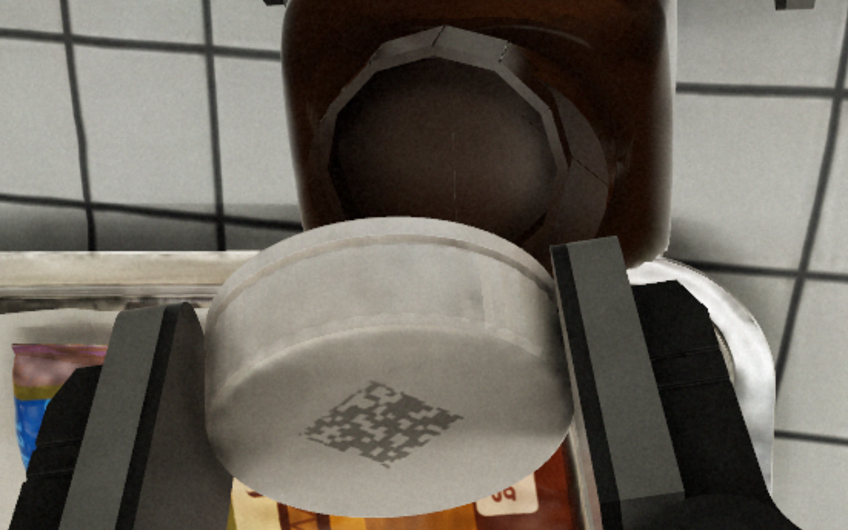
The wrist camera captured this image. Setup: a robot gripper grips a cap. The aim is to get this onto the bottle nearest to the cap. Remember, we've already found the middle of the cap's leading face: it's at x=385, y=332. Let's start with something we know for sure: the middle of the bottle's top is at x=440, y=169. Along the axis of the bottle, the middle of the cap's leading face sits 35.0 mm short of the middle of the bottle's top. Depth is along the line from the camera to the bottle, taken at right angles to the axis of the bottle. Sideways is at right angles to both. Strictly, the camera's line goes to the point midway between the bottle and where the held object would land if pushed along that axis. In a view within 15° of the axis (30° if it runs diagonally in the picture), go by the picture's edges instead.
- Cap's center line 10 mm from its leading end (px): x=391, y=410
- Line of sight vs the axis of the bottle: 23.4°
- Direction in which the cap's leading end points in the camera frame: [-0.08, -0.79, 0.61]
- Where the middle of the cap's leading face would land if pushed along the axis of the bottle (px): x=440, y=207
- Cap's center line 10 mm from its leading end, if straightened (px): x=365, y=379
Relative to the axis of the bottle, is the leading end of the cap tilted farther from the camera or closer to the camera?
Closer
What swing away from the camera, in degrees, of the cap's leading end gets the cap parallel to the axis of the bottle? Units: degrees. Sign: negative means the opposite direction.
+19.7
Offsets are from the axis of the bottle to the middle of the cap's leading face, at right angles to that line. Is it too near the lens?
No
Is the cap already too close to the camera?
No
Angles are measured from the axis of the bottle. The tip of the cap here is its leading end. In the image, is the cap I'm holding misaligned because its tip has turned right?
No
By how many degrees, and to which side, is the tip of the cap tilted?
22.4° to the left
